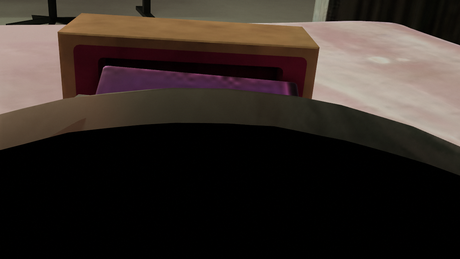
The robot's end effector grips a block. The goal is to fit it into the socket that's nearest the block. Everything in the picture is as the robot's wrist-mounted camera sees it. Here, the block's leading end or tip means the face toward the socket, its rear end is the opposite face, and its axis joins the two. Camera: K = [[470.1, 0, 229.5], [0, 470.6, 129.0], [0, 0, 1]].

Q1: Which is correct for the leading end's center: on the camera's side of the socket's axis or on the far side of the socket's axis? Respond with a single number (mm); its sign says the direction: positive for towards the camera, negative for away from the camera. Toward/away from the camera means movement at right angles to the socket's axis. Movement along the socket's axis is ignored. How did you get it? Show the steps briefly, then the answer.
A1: Leading end at (198, 108), socket at (190, 106)
Gap along the axis ≈ 7.9 mm
Pushed straight in, it lands at (199, 100)
Its miss has a component of 6.8 px towards the camera
Scale that way ≈ 2.58 px/mm
Offset = 6.8 / 2.58 = 2.6 mm
Answer: +2.6
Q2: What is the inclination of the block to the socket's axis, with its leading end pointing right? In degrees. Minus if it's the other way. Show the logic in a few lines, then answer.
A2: Leading end at (198, 108)
10 mm back along its center line: (197, 129)
If it were straight, that would be at (198, 119)
The difference has a component of 0.1 px left
At about 3.05 px/mm, that's 0.1 / 3.05 = 0.0 mm
Its rear end leans asin(0.0 / 10) = 0° that way
Answer: 0
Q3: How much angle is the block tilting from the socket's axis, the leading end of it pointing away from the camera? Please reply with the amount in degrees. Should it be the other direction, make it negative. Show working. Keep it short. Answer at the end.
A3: If it were straight, the block would be seen about 22° from end-on
It's seen about 44° from end-on
Its rear end leans 44 - 22 = 22° away from the camera, so its leading end points towards the camera
Answer: -22
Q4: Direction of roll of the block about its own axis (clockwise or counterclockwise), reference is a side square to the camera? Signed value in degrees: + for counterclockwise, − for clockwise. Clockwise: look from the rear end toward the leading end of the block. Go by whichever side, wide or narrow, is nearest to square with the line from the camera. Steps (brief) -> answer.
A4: Across its leading end, its midline runs from (106, 100) to (288, 115)
Square to the camera, that would run from (106, 102) to (288, 114)
So it's rolled about 1° clockwise
Answer: -1
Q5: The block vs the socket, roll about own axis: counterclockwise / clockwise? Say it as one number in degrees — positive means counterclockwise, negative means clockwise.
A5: -2
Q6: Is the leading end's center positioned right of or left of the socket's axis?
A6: Right
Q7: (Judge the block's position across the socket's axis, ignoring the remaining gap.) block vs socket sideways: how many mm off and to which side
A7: 3.0 mm, right
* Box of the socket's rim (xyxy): [97, 57, 283, 150]
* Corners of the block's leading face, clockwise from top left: (102, 64), (298, 82), (279, 145), (109, 131)
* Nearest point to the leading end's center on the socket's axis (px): (189, 114)
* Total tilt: 22°
